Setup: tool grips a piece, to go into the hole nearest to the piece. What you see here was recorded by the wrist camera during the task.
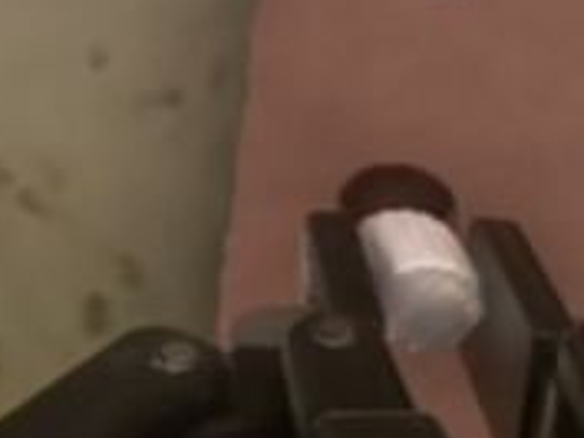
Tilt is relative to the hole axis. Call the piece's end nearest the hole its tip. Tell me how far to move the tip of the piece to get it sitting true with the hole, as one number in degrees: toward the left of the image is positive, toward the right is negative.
-12°
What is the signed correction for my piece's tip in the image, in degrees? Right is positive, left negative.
12°
